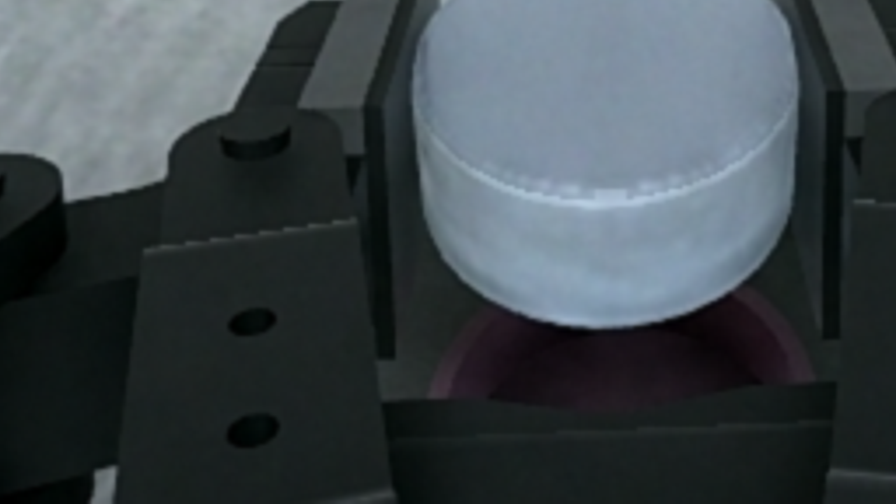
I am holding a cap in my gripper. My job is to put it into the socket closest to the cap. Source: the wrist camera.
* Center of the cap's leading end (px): [609, 185]
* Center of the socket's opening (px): [622, 403]
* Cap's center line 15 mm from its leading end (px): [606, 64]
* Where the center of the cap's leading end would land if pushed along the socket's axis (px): [621, 382]
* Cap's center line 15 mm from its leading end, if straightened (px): [601, 61]
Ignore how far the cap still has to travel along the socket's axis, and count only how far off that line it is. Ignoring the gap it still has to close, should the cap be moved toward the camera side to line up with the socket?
Yes
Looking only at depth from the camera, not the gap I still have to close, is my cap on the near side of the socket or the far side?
It's on the far side.
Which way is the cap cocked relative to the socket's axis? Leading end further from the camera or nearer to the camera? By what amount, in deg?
Further, 1 degree
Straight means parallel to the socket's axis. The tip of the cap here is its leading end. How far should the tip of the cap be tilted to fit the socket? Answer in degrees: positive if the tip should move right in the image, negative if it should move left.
+2°
